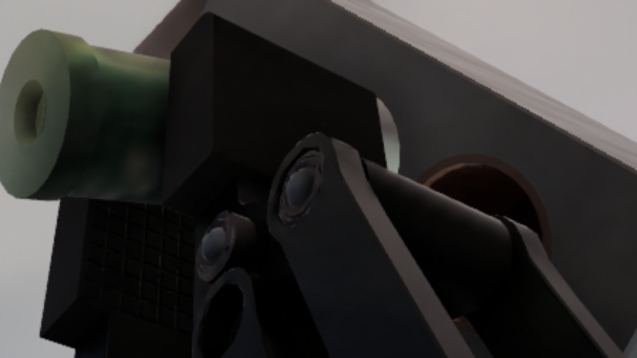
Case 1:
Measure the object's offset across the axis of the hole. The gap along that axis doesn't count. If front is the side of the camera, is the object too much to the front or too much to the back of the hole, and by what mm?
Too much to the back, 8.6 mm.
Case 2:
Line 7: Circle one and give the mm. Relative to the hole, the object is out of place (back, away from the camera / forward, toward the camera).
Back, away from the camera, 8.6 mm
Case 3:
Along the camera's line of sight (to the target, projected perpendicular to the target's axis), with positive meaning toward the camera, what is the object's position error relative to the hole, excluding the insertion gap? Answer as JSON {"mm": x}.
{"mm": -8.6}
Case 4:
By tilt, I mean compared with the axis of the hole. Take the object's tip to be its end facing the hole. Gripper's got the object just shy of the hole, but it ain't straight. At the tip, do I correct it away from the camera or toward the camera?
Away
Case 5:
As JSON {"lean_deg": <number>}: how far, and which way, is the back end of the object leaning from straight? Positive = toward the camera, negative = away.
{"lean_deg": -10}
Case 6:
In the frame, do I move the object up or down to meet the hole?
down
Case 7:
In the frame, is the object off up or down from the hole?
up
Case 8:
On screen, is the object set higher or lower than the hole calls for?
higher
